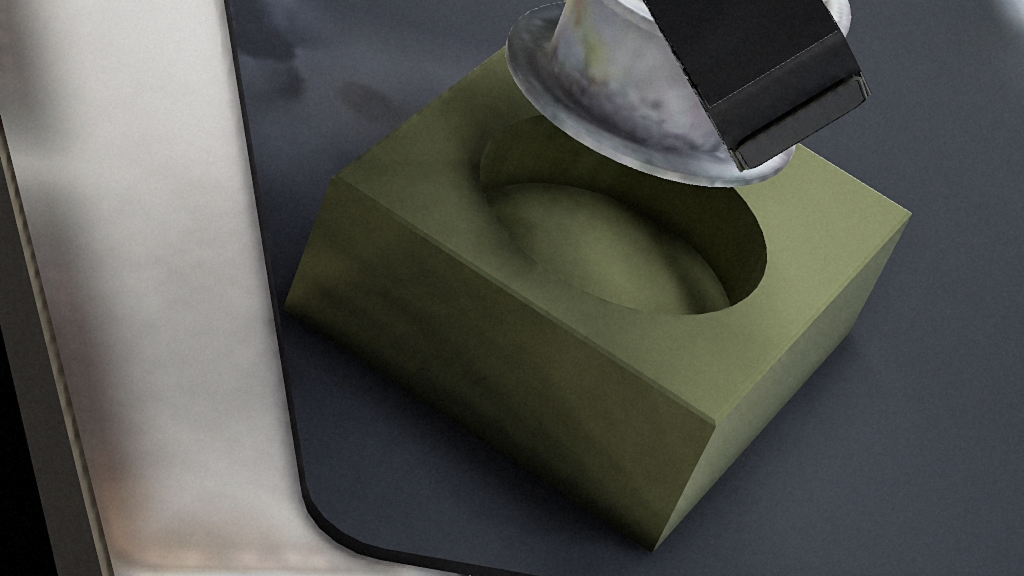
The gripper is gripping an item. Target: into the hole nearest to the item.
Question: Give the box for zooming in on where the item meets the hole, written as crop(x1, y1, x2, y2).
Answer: crop(370, 0, 940, 570)
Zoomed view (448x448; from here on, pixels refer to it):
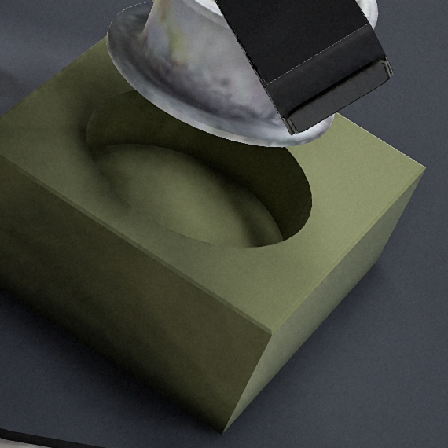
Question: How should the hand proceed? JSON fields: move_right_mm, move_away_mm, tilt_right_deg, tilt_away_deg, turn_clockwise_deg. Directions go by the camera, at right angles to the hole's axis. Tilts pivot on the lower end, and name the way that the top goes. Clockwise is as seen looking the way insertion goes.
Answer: {"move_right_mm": 4.5, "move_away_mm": -4.9, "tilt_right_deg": 1, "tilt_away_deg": -3, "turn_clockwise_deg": 0}
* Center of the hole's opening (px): (200, 165)
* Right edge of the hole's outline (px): (310, 215)
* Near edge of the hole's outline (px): (171, 231)
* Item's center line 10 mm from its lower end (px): (233, 43)
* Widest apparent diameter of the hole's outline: 240 px
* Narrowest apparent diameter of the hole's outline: 134 px
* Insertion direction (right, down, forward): [-0.31, 0.73, 0.60]
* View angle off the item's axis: 60°
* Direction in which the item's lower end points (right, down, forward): [-0.32, 0.77, 0.56]
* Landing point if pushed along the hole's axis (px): (187, 147)
